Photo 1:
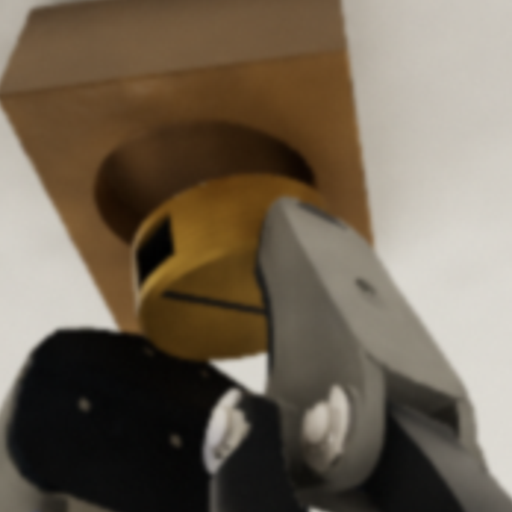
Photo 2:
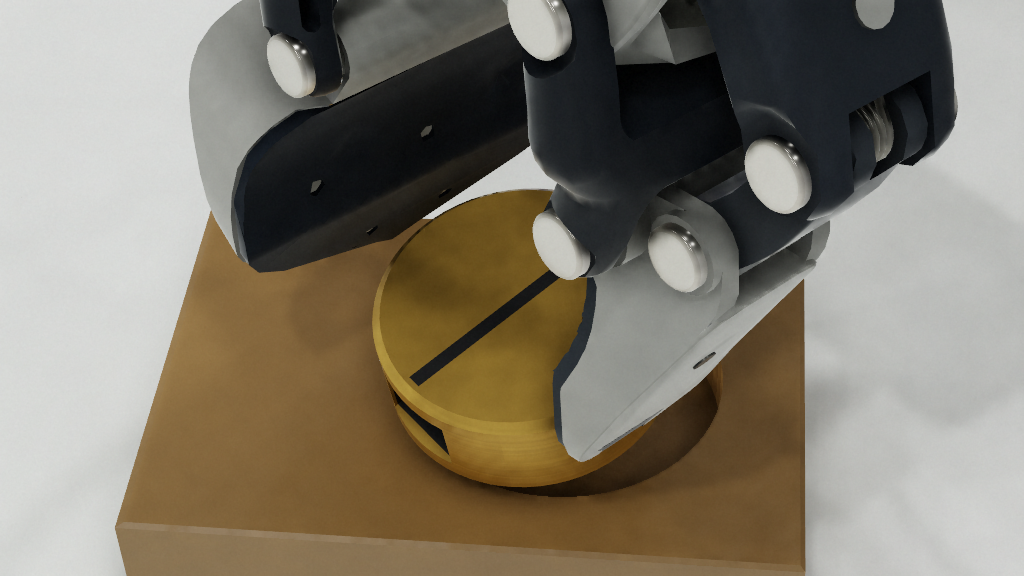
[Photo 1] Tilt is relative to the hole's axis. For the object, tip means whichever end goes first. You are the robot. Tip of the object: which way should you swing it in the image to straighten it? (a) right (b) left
a
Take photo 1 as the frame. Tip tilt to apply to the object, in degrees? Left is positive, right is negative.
-12°
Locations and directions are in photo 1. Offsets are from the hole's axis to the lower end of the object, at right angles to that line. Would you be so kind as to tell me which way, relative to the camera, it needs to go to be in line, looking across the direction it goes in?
Toward the camera
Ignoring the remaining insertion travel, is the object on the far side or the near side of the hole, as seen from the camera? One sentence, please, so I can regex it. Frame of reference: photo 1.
It is on the far side.
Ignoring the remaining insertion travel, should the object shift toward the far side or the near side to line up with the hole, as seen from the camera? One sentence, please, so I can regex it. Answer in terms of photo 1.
It should shift toward the near side.
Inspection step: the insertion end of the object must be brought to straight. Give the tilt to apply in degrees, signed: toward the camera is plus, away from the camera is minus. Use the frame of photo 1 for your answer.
-2°
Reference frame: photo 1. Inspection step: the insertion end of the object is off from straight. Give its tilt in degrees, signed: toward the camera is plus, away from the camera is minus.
2°
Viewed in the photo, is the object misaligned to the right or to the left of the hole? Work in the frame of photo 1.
Right
